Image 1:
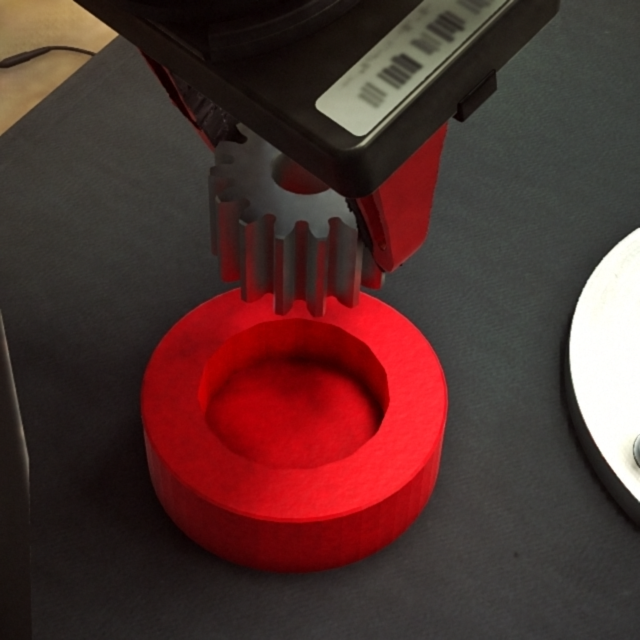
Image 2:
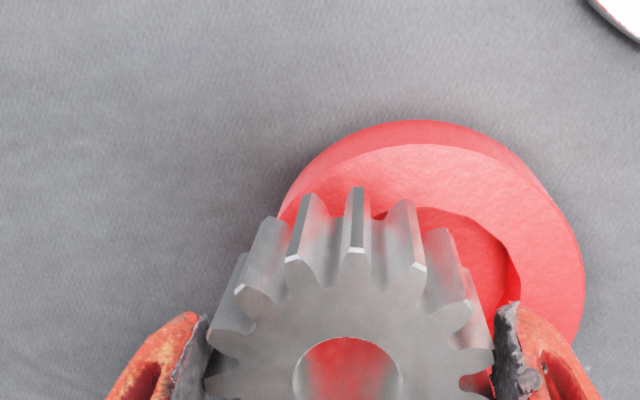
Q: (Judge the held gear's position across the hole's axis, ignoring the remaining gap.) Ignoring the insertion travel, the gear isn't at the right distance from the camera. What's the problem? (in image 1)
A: It's too far from the camera.
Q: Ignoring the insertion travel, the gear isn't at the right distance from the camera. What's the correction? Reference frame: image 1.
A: Bring it closer to the camera.
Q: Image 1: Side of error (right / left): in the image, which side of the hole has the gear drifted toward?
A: Right
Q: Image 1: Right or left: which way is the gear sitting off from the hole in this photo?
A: right
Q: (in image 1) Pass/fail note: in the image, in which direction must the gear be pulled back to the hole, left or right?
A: Left
